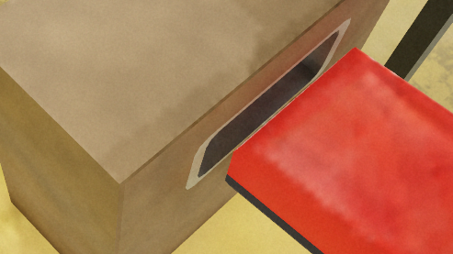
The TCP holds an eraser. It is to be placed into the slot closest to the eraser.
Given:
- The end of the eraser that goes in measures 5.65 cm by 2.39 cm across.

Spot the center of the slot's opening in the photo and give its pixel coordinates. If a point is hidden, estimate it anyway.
[269, 103]
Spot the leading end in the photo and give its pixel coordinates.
[288, 111]
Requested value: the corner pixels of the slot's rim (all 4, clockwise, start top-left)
[208, 140], [343, 24], [317, 74], [195, 182]
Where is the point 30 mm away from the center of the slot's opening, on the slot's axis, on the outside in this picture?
[345, 169]
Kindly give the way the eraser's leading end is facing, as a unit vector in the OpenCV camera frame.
[-0.72, -0.61, 0.33]
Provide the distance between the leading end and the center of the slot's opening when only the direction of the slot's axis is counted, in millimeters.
6 mm
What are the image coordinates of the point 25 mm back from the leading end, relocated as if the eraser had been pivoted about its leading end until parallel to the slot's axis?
[352, 166]
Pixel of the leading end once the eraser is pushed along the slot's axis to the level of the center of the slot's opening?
[274, 100]
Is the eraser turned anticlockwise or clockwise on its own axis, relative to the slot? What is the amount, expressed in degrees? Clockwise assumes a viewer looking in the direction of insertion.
clockwise, 3°
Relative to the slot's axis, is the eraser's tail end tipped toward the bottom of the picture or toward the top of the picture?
up
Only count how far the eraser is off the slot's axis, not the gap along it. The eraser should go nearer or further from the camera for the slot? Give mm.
Nearer, 3 mm.
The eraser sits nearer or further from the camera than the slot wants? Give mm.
Further, 3 mm.
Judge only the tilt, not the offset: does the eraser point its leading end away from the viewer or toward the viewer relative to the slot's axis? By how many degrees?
away, 3°
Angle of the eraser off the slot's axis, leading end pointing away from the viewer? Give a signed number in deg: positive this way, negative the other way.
3
